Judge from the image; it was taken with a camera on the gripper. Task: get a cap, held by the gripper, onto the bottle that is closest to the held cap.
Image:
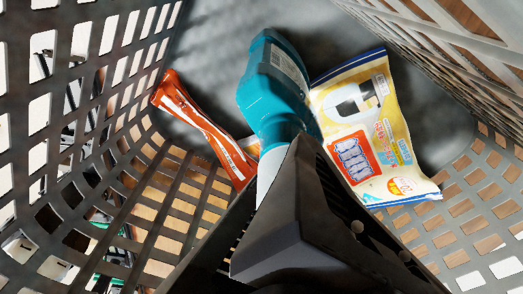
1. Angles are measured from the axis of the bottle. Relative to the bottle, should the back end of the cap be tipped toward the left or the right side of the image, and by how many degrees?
Toward the left side, 2 degrees

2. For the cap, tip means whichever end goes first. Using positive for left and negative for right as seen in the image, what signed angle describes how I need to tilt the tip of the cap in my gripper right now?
-2°

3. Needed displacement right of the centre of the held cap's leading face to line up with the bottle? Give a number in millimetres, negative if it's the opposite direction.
-3

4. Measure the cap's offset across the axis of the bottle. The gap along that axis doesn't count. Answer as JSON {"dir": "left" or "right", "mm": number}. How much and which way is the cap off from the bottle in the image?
{"dir": "right", "mm": 3}
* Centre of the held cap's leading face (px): [289, 167]
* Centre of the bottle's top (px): [283, 162]
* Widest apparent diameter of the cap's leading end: 64 px
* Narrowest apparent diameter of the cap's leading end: 44 px
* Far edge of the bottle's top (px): [283, 179]
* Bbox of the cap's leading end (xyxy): [257, 143, 321, 187]
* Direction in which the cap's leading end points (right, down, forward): [0.01, -0.66, 0.75]
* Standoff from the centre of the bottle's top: 4 mm
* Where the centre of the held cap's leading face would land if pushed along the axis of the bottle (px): [289, 162]
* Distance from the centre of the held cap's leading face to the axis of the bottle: 3 mm
